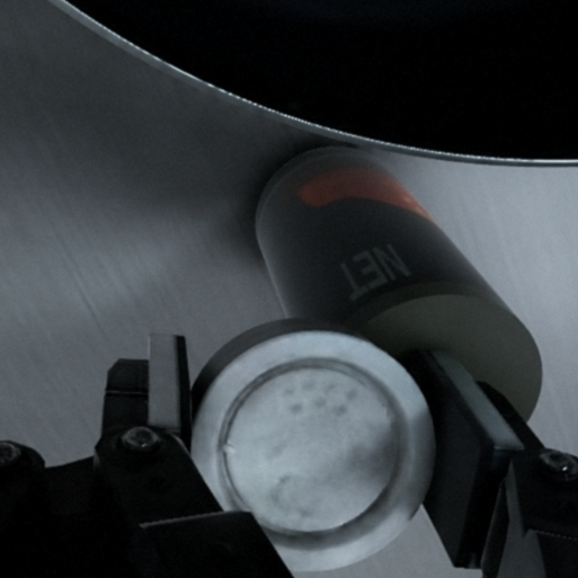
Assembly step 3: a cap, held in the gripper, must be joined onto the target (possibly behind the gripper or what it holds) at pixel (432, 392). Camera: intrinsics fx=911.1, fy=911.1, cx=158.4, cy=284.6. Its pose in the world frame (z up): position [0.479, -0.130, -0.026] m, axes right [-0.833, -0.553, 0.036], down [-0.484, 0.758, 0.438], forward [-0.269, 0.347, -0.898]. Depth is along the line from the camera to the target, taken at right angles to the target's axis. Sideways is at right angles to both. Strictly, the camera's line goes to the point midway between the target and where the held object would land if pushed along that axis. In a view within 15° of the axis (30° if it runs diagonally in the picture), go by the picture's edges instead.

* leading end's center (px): (297, 431)
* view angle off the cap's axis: 21°
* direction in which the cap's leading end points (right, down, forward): [-0.05, -0.14, 0.99]
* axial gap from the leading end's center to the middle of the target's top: 8 mm
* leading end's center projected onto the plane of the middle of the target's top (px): (289, 405)
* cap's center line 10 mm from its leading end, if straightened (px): (307, 466)

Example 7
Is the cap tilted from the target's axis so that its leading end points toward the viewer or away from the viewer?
away

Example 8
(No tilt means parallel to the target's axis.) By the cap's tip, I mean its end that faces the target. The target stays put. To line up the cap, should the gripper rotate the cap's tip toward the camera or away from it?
Rotate the tip 16° toward the camera.

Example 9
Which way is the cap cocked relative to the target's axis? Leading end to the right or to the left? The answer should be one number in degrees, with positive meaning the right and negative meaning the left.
-8

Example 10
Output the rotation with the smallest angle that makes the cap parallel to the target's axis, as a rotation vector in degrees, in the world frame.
[-15, -9, 0]

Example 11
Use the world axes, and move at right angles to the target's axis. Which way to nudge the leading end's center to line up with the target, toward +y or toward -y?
-y

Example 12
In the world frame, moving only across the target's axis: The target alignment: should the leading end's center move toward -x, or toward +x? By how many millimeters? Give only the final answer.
21 mm -x

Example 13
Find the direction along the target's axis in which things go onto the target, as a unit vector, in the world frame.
[0.00, 0.00, -1.00]
